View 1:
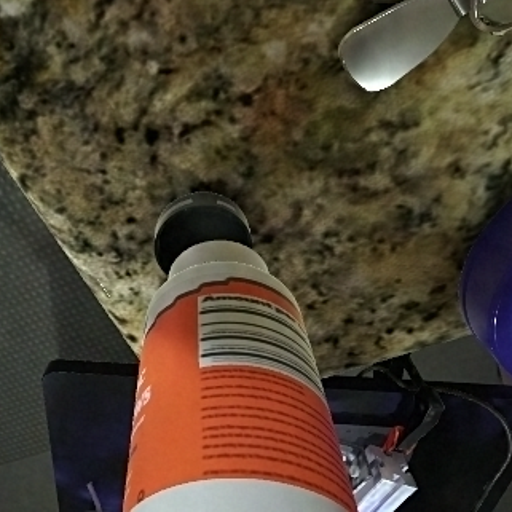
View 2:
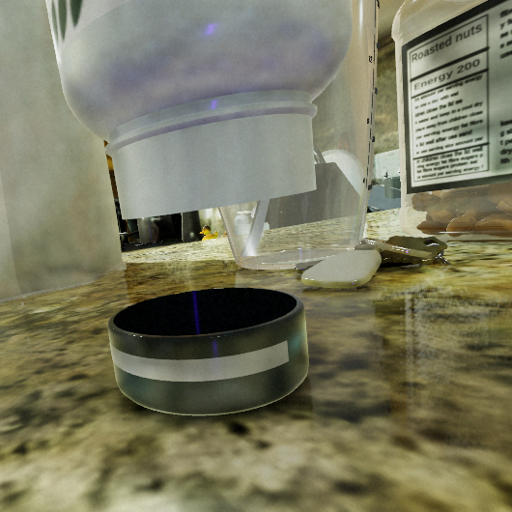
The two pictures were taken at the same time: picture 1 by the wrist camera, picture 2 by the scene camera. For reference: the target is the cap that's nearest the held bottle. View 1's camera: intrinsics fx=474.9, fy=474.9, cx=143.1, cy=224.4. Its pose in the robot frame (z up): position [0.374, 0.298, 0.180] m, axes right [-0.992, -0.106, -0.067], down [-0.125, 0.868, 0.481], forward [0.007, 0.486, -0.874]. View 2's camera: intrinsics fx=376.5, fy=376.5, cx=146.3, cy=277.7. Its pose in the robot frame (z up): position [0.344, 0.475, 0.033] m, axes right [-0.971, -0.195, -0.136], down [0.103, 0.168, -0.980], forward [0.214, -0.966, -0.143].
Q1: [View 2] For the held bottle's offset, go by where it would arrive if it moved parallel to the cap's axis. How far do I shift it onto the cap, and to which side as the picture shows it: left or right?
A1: 5 mm to the left

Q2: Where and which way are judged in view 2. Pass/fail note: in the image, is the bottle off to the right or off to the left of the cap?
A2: Off to the right

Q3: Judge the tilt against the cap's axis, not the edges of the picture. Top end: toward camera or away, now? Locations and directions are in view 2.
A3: toward

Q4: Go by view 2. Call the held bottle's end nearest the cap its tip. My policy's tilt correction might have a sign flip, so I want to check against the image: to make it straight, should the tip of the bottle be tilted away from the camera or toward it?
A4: The tip should be tilted toward the camera.

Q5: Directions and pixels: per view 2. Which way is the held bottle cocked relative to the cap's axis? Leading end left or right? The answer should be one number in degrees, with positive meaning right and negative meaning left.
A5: 1
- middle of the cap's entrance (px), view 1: (202, 249)
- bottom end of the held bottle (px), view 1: (218, 282)
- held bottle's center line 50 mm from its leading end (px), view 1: (227, 394)
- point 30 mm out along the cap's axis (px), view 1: (206, 294)
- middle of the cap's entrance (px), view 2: (201, 307)
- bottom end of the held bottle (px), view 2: (214, 204)
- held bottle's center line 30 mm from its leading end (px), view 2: (194, 38)
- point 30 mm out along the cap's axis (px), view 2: (184, 160)
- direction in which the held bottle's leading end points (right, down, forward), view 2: [0.16, 0.97, 0.19]
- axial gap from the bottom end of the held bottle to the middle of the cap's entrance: 21 mm
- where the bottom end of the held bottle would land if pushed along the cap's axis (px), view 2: (225, 305)
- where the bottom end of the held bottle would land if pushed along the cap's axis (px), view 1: (214, 252)

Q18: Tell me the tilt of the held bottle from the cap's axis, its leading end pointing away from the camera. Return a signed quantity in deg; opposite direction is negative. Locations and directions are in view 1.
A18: -3

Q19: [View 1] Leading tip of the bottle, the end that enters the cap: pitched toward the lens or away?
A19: Toward the lens
